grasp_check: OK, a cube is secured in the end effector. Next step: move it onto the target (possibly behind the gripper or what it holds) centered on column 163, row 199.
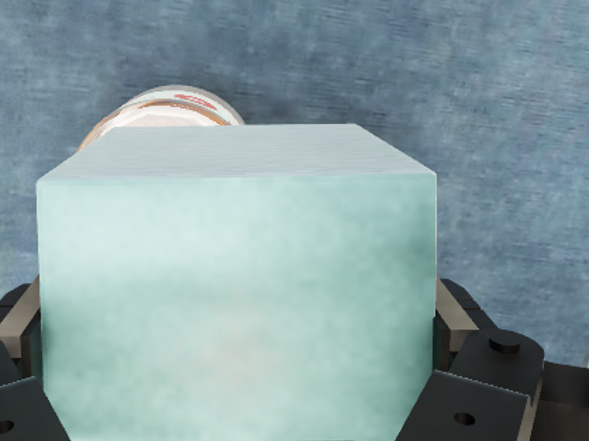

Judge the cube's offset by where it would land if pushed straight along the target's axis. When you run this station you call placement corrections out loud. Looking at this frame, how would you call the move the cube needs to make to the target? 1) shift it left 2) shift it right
1
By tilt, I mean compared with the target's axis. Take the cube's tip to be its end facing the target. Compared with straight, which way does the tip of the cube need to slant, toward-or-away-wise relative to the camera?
Toward the camera
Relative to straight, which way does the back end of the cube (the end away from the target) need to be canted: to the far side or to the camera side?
Far side
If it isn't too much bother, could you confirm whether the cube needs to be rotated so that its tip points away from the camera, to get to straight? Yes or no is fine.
No
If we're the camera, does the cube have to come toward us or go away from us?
away from us
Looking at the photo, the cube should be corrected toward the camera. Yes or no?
No
